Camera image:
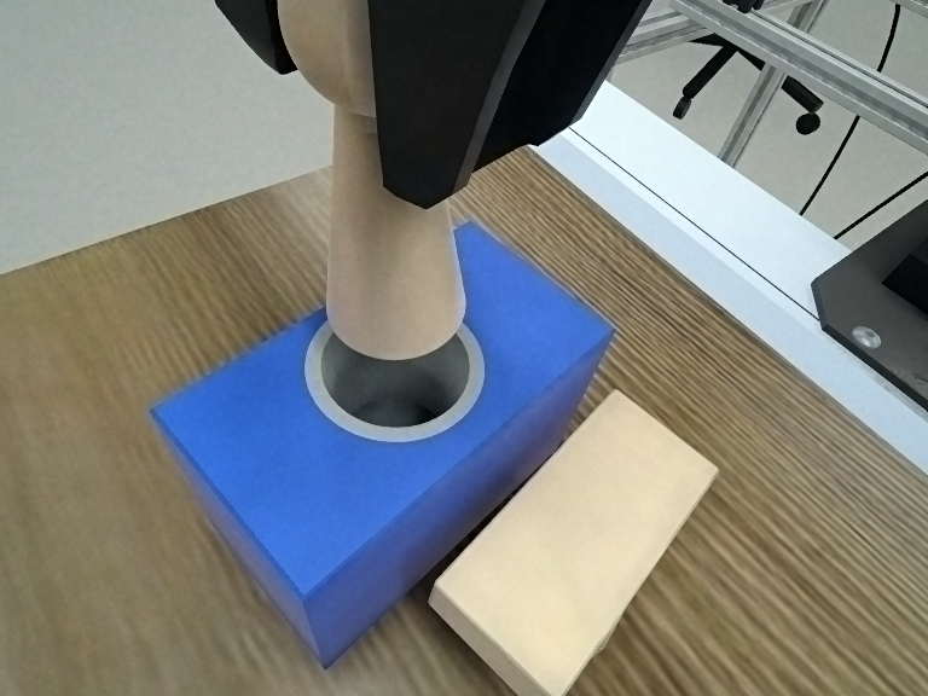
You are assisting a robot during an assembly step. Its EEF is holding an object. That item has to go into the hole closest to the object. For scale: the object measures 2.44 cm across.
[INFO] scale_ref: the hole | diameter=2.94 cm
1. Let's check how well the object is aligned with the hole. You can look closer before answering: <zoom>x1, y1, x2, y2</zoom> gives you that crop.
<zoom>170, 120, 570, 520</zoom>
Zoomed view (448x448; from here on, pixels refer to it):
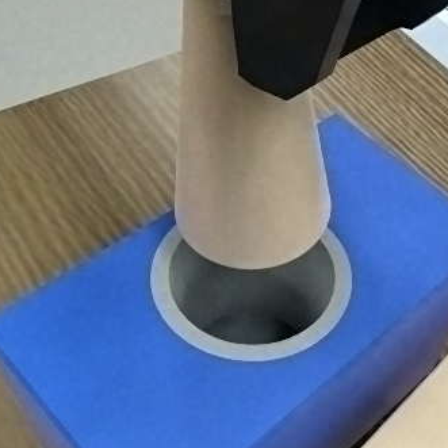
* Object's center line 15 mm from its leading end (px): (248, 139)
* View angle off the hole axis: 35.9 deg
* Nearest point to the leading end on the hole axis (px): (256, 207)
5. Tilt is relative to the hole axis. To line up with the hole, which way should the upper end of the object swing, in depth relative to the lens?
Away from the lens
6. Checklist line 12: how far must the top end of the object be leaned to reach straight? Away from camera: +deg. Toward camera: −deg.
2.9°
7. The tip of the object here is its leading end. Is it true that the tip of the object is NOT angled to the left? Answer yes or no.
yes
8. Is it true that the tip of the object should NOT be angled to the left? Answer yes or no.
no
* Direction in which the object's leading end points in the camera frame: [-0.05, 0.57, 0.82]
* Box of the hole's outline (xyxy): [168, 210, 335, 344]
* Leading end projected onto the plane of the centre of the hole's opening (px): (250, 271)
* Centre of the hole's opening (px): (253, 272)
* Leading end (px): (253, 206)
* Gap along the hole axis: 17.4 mm
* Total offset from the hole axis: 0.5 mm
